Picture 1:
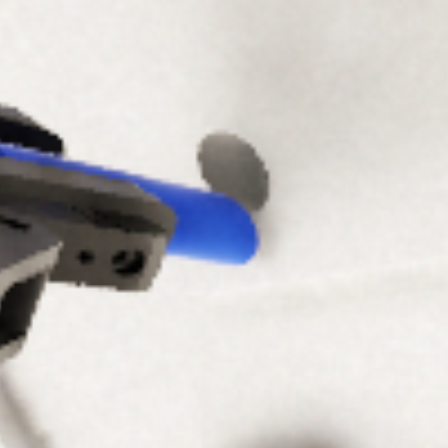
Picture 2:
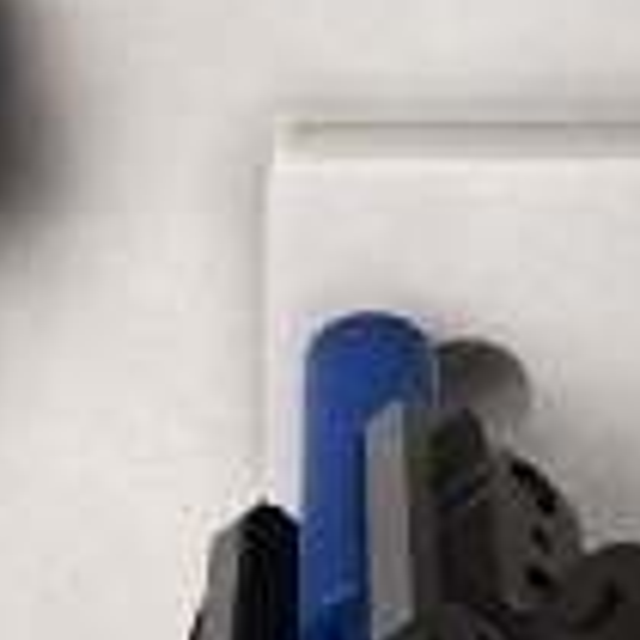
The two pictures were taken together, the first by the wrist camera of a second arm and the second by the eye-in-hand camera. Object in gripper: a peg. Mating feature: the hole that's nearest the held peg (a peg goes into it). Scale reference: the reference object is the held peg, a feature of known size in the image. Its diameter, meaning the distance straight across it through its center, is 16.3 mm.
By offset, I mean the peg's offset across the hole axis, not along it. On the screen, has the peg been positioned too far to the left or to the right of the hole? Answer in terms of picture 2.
It has been positioned too far to the left.
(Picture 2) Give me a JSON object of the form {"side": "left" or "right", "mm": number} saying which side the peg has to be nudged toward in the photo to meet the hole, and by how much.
{"side": "right", "mm": 11.3}
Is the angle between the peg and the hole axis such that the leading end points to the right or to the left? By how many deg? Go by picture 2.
0 deg
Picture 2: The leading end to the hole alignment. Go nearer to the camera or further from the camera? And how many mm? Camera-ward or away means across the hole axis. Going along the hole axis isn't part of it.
7.5 mm further
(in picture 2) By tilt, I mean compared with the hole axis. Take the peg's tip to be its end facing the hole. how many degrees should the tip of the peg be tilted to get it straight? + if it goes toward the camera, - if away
-7°
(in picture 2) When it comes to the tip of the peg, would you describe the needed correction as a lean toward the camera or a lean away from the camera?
Away
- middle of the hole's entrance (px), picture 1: (233, 171)
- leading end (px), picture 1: (222, 229)
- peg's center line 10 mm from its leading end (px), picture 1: (178, 220)
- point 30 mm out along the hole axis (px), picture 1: (76, 141)
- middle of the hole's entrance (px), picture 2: (463, 399)
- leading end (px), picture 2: (368, 364)
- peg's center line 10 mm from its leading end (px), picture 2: (370, 414)
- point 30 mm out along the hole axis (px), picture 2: (477, 535)
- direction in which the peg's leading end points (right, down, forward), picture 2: [0.10, -0.65, 0.75]
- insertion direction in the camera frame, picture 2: [0.12, -0.56, 0.82]
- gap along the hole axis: 2.8 mm
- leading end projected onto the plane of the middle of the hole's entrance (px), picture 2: (368, 353)
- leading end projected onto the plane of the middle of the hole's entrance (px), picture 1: (235, 231)
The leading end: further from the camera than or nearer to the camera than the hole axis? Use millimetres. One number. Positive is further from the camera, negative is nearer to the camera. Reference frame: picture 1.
2.8
